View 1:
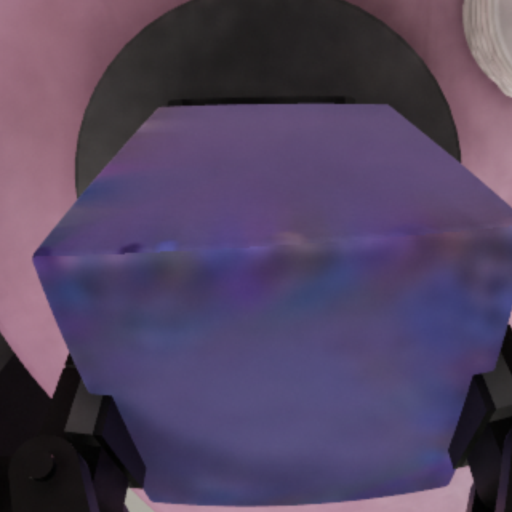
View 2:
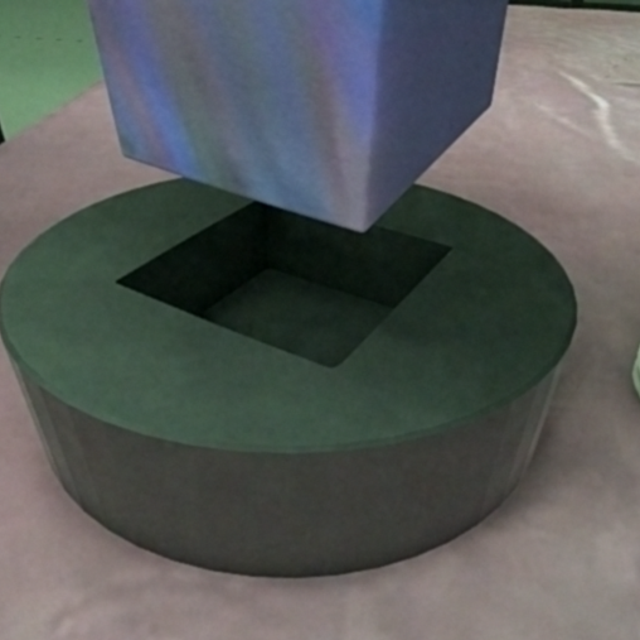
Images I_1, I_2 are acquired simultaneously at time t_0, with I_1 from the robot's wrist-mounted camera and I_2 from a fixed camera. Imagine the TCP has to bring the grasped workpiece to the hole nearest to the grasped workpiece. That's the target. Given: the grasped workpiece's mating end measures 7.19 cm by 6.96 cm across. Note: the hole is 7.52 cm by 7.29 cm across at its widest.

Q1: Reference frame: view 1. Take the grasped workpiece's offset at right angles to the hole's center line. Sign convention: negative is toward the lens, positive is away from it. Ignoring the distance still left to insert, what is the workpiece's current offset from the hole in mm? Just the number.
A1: -3.4
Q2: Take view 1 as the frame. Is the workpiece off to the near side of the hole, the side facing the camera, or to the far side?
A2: near
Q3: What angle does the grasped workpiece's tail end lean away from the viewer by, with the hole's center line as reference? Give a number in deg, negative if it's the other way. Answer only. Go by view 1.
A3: +6
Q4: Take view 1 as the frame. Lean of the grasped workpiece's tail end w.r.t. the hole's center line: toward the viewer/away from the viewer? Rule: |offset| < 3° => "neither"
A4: Away
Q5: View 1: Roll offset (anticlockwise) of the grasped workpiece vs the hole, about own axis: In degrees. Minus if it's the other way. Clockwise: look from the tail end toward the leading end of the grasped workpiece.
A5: 0
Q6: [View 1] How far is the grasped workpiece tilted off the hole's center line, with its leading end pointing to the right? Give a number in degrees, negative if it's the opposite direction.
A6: -1
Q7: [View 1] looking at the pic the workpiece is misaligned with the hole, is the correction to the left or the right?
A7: to the left
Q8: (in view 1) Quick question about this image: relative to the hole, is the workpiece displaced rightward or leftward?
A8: It's displaced rightward.
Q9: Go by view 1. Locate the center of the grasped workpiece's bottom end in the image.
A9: (279, 218)
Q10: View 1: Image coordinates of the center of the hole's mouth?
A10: (266, 195)
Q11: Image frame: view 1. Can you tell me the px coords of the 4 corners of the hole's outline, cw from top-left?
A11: (167, 99), (361, 96), (355, 279), (182, 281)
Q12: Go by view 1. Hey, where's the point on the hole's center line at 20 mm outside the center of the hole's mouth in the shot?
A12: (264, 212)
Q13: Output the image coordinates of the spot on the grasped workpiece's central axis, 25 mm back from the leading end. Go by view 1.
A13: (281, 261)
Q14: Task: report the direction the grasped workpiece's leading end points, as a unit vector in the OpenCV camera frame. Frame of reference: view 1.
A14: [-0.02, -0.37, 0.93]
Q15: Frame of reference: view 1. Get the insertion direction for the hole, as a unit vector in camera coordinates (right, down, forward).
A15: [0.00, -0.27, 0.96]
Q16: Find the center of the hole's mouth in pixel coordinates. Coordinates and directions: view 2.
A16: (293, 265)
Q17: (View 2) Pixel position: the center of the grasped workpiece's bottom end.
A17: (314, 133)
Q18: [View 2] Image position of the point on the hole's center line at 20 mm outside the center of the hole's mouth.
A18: (292, 192)
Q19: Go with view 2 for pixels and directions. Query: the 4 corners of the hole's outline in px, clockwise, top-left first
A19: (102, 283), (265, 195), (461, 249), (333, 369)
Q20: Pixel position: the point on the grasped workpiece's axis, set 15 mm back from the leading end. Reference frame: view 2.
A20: (312, 63)
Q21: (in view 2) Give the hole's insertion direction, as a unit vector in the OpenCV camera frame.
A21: [-0.03, 0.71, 0.71]
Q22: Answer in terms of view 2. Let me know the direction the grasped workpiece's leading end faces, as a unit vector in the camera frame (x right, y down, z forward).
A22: [0.02, 0.63, 0.77]
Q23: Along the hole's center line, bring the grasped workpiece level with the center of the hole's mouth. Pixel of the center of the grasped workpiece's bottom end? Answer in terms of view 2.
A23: (313, 265)
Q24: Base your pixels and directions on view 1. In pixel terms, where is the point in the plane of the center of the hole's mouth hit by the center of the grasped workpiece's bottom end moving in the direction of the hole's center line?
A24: (279, 187)
